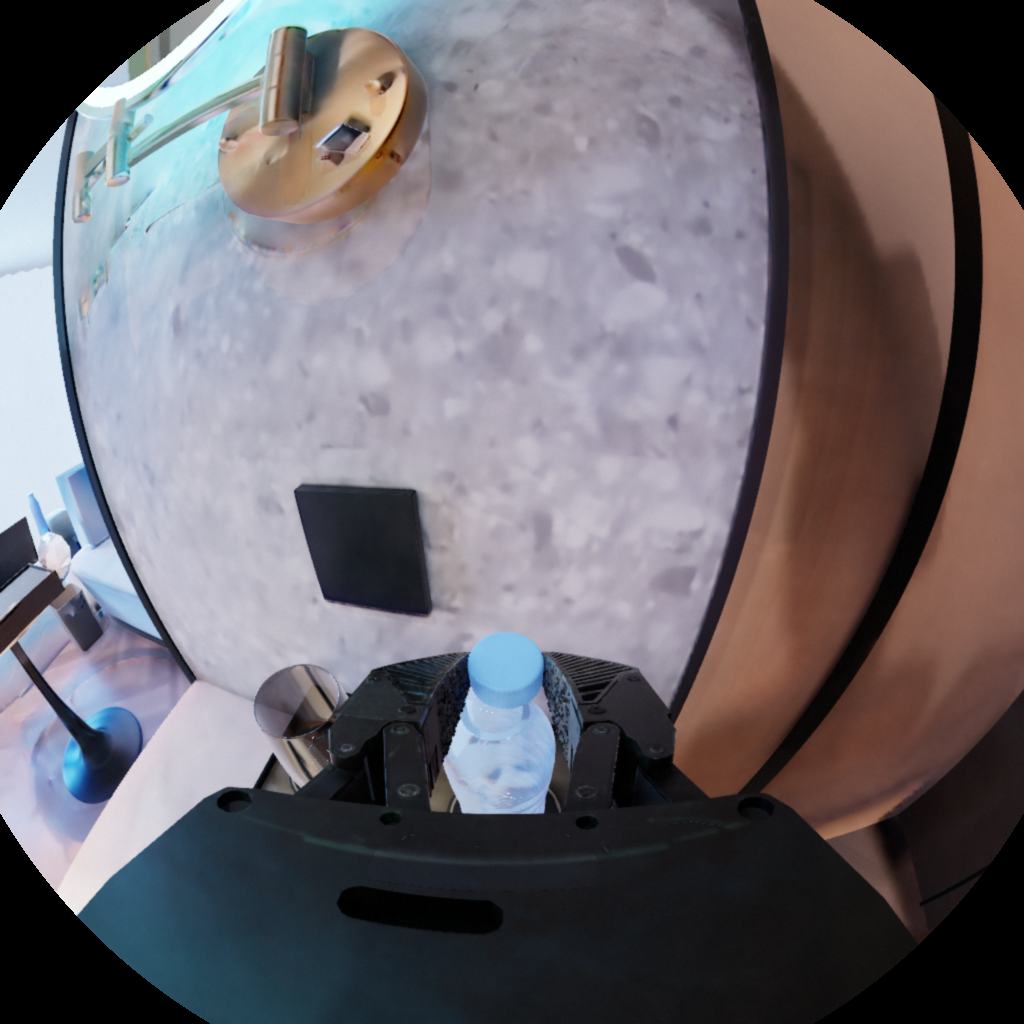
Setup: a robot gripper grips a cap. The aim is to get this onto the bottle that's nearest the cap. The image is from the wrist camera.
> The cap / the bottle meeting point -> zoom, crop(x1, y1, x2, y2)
crop(450, 620, 600, 770)
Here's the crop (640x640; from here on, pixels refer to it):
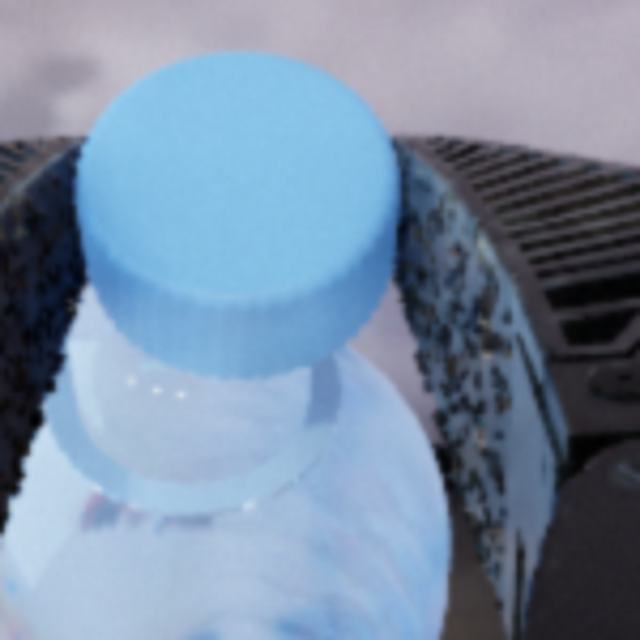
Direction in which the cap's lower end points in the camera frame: [0.02, 0.83, 0.56]
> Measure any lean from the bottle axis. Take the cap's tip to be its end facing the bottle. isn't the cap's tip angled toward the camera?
no
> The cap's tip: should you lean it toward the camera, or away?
toward
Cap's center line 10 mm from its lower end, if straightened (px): [238, 183]
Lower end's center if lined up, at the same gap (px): [182, 250]
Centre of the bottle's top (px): [188, 335]
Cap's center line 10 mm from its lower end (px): [237, 192]
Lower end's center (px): [240, 248]
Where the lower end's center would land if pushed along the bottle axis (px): [243, 333]
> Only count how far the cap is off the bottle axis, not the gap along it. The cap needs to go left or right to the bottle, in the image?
Left
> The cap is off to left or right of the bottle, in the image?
Right
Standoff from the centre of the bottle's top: 14.5 mm
